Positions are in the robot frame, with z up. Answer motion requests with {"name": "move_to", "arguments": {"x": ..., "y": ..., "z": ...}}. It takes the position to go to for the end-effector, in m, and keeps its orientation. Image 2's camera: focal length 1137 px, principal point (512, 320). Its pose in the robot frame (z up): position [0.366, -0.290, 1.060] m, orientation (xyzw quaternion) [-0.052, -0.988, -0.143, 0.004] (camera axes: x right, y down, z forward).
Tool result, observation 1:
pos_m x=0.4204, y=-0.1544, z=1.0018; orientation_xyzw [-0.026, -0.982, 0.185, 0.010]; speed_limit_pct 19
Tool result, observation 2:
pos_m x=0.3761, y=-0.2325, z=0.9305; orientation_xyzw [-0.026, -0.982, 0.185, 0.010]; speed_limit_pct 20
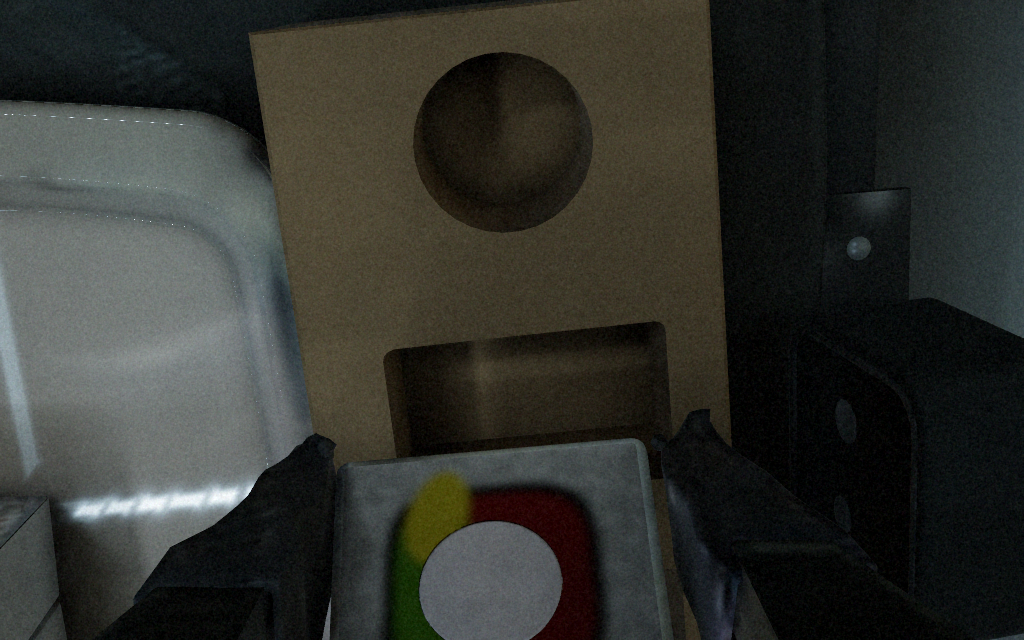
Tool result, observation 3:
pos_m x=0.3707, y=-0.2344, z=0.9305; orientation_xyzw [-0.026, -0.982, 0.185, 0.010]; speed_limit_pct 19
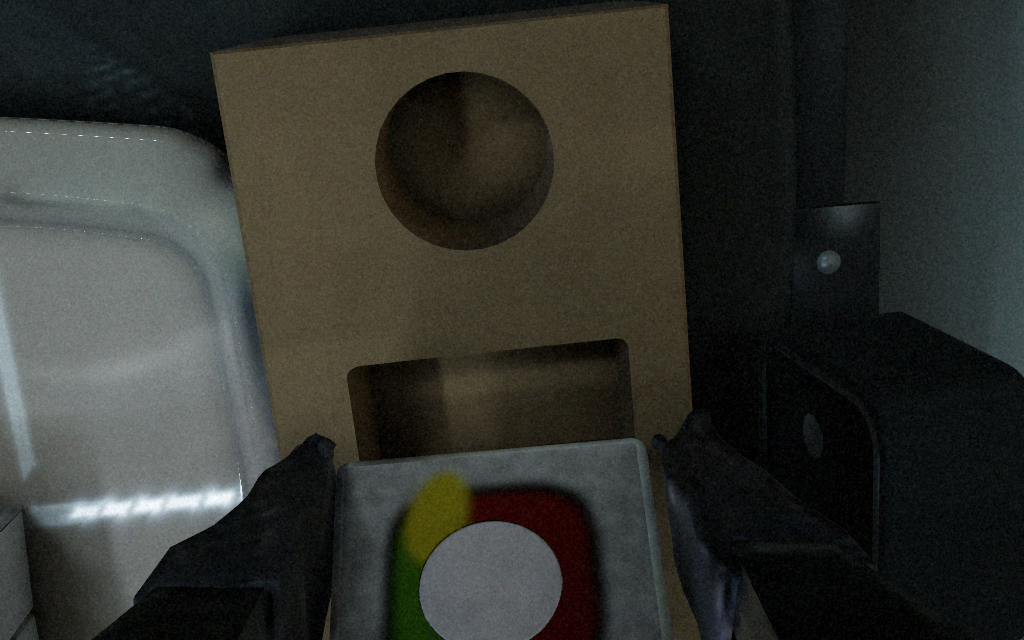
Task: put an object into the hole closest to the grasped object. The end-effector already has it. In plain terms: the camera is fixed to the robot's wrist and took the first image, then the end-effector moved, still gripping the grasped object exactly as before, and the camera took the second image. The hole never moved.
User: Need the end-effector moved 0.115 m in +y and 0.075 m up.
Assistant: {"name": "move_to", "arguments": {"x": 0.3707, "y": -0.1194, "z": 1.0055}}
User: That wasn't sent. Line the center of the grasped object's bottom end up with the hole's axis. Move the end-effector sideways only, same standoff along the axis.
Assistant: {"name": "move_to", "arguments": {"x": 0.3708, "y": -0.2343, "z": 0.9305}}
